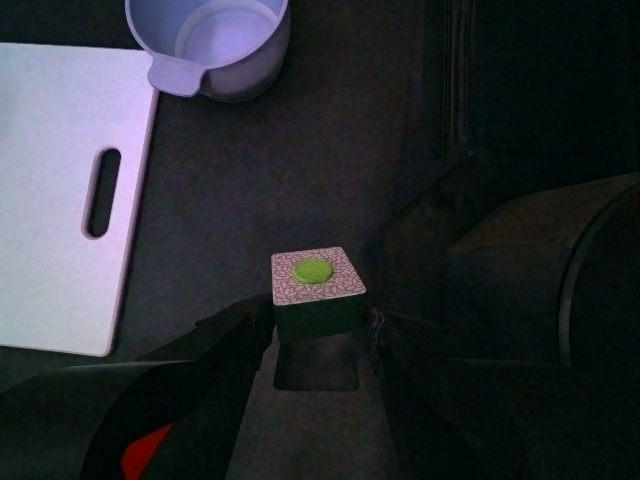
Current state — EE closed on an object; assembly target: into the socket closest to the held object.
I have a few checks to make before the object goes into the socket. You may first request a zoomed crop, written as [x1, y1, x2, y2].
[230, 240, 420, 430]
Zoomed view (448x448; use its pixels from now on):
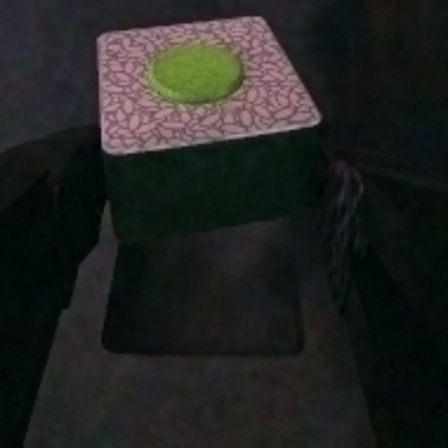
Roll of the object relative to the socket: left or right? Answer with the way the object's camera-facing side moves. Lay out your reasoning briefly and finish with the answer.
Across its leading end, its midline runs from x=109, y=169 to x=284, y=141
Matched to the socket, that would run from x=111, y=154 to x=289, y=156
So it's rolled about 13° right
Final answer: right
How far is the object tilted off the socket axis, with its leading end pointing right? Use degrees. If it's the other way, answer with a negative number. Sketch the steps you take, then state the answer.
Leading end at x=199, y=155
20 mm back along its center line: x=198, y=77
If it were straight, that would be at x=196, y=78
The difference has a component of 1.5 px right
At about 5.23 px/mm, that's 1.5 / 5.23 = 0.3 mm
Its rear end leans asin(0.3 / 20) = 1° that way, so its leading end points left
Final answer: -1
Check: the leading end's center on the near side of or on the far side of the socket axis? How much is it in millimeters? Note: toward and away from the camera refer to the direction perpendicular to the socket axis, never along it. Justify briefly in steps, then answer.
Leading end at x=199, y=155, socket at x=205, y=257
Gap along the axis ≈ 28.8 mm
Pushed straight in, it lands at x=203, y=245
Its miss has a component of 12.8 px to the far side
Scale that way ≈ 3.87 px/mm
Offset = 12.8 / 3.87 = 3.3 mm
Final answer: far side, 3.3 mm
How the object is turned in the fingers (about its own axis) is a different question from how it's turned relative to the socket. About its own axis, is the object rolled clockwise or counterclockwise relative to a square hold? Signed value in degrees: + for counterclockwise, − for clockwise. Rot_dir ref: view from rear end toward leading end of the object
12
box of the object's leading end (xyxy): [106, 89, 318, 251]
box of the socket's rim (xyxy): [97, 185, 309, 356]
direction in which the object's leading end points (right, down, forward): [0.01, 0.89, 0.47]
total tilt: 1°
